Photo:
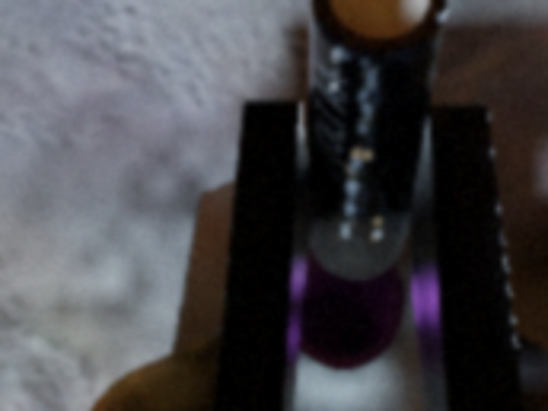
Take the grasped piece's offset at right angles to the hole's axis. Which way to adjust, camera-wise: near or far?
Near.
